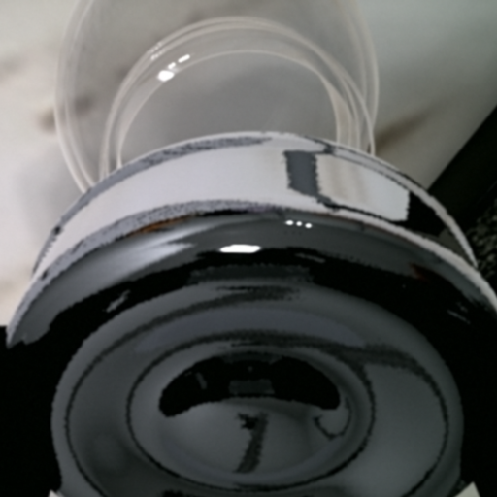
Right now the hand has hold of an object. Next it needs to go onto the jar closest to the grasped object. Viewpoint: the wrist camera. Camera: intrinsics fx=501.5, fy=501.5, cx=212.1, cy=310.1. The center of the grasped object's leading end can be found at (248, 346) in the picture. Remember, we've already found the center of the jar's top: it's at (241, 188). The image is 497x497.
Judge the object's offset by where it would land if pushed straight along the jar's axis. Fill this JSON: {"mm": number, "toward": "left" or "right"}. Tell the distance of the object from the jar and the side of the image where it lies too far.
{"mm": 5.1, "toward": "left"}
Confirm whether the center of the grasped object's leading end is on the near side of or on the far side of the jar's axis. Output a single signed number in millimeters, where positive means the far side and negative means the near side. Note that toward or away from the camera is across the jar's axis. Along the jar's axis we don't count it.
3.7
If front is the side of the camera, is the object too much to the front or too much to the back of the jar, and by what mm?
Too much to the back, 3.7 mm.
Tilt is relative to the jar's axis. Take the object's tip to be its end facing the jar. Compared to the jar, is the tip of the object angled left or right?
Right.
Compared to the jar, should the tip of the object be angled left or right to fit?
Left.
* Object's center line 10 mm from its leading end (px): (250, 410)
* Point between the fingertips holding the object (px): (247, 350)
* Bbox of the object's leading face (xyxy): [29, 129, 478, 472]
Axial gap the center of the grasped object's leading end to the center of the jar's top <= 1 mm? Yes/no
No
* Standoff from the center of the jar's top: 35.7 mm
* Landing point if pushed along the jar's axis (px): (218, 215)
